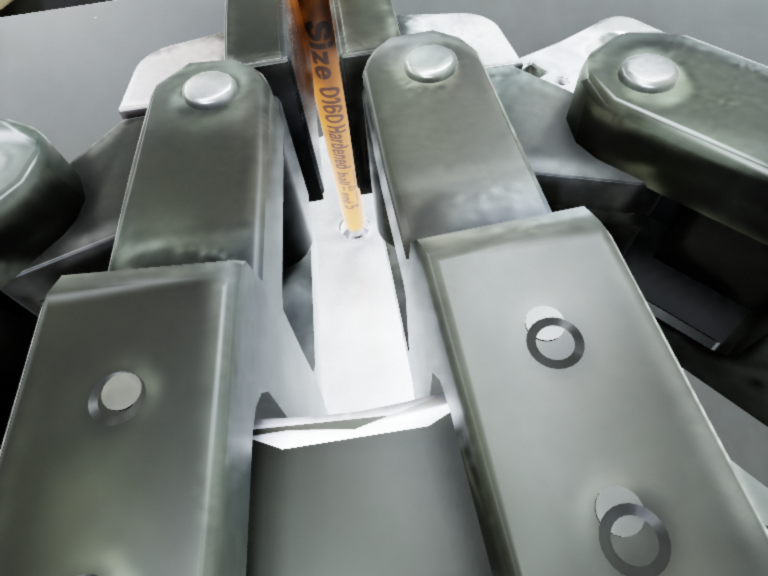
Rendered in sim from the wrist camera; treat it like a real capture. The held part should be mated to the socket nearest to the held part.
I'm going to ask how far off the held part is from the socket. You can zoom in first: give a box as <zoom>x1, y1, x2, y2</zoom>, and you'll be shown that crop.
<zoom>310, 200, 430, 320</zoom>
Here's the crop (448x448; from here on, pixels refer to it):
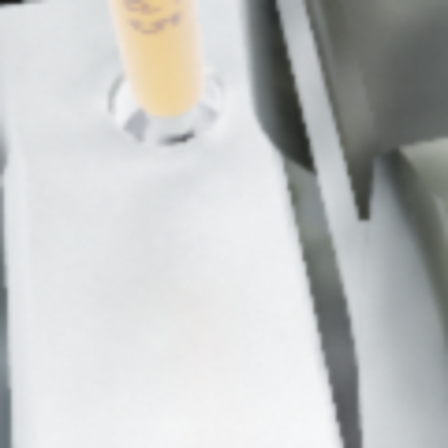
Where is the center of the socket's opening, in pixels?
(166, 99)
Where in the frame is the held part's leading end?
(173, 117)
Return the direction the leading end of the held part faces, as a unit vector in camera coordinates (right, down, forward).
[0.00, 0.21, 0.98]
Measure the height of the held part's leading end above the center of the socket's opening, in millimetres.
5.6
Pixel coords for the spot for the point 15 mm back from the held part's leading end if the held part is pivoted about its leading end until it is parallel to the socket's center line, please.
(159, 19)
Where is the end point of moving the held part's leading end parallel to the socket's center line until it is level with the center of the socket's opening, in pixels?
(178, 150)
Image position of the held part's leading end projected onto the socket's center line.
(161, 65)
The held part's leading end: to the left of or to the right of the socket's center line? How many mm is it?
0.4 mm right
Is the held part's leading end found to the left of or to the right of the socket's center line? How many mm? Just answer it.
0.4 mm right
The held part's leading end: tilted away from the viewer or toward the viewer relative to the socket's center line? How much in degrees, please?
21 degrees away
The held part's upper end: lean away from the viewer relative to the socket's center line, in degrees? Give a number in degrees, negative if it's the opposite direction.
-21
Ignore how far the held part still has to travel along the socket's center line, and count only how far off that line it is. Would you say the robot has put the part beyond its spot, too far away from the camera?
No
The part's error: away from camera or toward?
Toward the camera.
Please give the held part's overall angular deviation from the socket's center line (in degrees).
21
